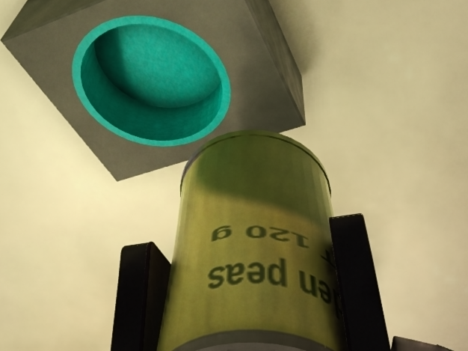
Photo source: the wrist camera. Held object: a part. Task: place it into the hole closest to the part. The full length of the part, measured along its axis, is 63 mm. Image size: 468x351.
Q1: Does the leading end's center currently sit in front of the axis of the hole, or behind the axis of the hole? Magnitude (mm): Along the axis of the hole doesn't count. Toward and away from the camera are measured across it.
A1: behind, 9.6 mm
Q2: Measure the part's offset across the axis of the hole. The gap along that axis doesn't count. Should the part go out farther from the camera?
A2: No
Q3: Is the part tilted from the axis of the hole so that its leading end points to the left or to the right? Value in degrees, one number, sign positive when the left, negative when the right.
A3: -1
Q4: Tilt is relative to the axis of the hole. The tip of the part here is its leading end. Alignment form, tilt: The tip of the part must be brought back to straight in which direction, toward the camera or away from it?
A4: The tip must be brought back 6° toward the camera.
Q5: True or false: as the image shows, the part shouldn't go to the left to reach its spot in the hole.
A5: False
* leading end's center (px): [255, 192]
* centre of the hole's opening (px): [152, 87]
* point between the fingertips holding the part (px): [248, 241]
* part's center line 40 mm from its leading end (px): [253, 310]
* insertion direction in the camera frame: [0.02, -0.66, 0.75]
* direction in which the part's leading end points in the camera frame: [0.02, -0.57, 0.82]
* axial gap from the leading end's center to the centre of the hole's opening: 29.7 mm
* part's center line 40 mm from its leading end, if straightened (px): [253, 322]
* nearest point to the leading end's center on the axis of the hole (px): [135, 153]
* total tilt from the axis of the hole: 6°
